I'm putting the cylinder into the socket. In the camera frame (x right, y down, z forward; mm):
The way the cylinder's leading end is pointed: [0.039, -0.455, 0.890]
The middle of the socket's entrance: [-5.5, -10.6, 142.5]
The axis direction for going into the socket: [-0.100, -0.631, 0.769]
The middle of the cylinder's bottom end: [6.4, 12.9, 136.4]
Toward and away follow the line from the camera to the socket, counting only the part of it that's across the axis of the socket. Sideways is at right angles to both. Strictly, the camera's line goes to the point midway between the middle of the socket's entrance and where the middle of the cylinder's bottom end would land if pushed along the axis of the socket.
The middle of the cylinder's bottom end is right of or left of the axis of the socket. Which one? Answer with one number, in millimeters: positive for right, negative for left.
8.0

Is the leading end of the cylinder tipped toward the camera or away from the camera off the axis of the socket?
Away

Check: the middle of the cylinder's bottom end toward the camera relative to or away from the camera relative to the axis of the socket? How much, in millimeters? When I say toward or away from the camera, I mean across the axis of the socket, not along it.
15.5 mm away

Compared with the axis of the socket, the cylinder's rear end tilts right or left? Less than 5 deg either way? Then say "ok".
Left
